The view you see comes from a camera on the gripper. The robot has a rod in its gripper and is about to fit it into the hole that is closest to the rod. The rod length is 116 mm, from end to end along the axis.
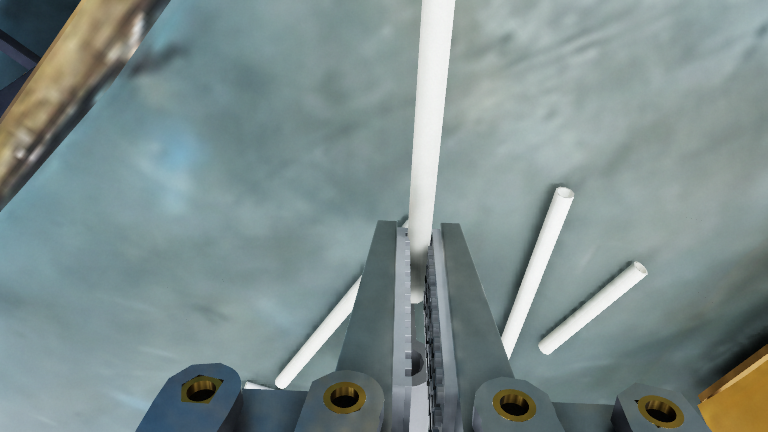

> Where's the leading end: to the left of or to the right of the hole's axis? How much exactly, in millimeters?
right, 0.4 mm
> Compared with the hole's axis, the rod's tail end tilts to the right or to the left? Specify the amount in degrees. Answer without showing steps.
0.0°
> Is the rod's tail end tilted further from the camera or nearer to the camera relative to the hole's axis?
nearer
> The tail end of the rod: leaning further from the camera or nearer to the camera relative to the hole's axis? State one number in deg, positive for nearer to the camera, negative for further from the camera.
3.7
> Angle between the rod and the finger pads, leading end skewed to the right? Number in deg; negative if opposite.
-0.1
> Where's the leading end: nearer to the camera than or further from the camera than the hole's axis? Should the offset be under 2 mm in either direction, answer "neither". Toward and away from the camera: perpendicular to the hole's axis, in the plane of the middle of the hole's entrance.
nearer
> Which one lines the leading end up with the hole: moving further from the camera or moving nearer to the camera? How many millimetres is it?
further, 3.2 mm
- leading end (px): (414, 295)
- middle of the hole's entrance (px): (407, 361)
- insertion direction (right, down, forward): [-0.02, 0.76, 0.65]
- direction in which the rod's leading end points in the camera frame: [-0.02, 0.72, 0.69]
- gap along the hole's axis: 33.0 mm
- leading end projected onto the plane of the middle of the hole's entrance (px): (408, 371)
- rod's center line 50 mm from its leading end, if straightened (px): (428, 127)
